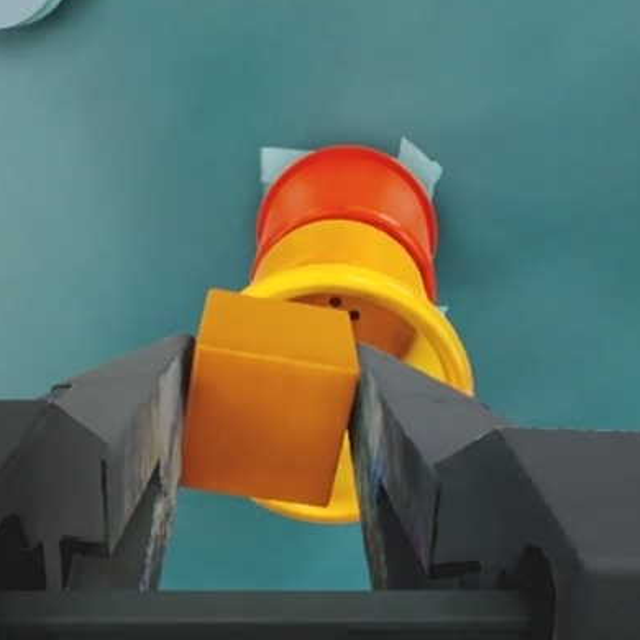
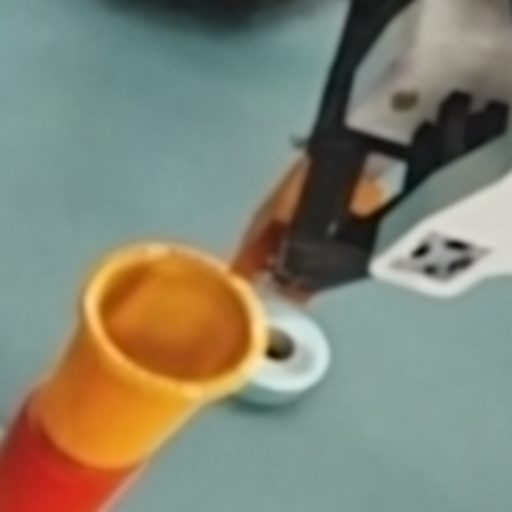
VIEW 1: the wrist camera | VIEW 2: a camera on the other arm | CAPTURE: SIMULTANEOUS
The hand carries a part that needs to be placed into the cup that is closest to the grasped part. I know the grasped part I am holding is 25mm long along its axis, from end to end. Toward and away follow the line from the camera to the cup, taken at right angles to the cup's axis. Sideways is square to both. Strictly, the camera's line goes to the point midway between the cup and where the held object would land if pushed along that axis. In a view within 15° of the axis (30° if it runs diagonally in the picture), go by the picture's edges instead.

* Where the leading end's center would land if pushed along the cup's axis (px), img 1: [279, 318]
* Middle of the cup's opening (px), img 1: [329, 406]
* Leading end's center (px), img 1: [268, 362]
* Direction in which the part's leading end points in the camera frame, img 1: [-0.02, -0.36, 0.93]
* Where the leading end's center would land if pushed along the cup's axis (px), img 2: [237, 306]
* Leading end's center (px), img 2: [277, 260]
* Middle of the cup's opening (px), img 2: [173, 314]
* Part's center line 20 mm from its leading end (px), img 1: [265, 416]
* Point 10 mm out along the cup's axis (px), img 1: [327, 430]
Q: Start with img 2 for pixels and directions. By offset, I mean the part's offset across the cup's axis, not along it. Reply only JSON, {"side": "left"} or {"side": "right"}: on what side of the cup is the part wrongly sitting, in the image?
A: {"side": "right"}
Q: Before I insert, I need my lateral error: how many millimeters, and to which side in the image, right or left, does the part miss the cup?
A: 14.0 mm, right
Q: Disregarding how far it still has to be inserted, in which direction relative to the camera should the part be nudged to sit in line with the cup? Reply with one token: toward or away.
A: toward
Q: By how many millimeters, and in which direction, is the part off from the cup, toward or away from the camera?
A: 17.0 mm away from the camera
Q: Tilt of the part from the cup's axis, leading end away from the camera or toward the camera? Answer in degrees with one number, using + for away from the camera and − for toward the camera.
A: 4
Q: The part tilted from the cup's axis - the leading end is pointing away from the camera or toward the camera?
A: Away
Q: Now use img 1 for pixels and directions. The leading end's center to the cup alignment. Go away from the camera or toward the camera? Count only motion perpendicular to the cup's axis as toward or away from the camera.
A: Away
